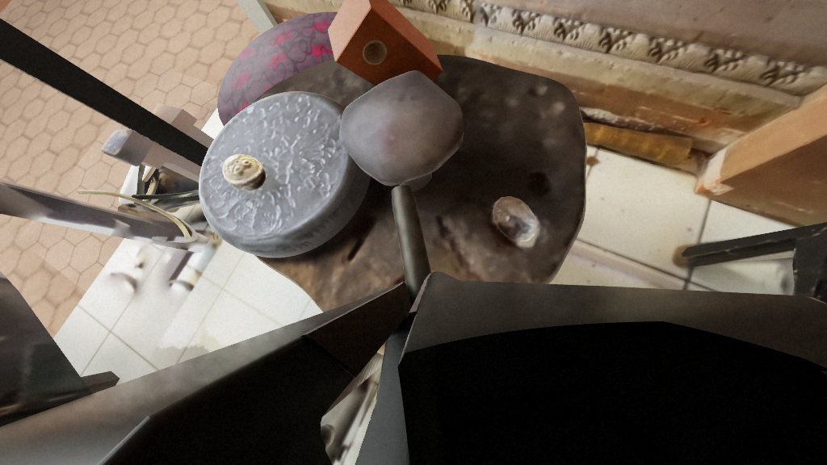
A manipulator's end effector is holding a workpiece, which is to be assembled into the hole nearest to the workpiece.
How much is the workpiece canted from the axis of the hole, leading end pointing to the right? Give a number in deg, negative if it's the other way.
4.2
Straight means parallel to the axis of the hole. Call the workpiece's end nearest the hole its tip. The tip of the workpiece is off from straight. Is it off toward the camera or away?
away
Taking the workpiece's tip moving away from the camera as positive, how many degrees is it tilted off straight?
3.1°
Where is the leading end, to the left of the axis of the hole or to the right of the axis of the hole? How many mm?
left, 6.2 mm
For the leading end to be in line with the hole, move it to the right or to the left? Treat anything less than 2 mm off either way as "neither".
right
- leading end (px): (401, 190)
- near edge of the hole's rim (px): (372, 42)
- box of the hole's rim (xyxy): [364, 42, 385, 63]
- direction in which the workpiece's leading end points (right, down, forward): [-0.19, -0.92, 0.34]
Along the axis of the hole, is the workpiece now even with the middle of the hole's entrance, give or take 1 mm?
no
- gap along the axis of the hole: 76.7 mm
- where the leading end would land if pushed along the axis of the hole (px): (363, 56)
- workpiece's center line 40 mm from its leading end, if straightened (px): (428, 286)
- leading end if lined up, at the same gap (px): (415, 186)
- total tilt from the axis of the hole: 5.2°
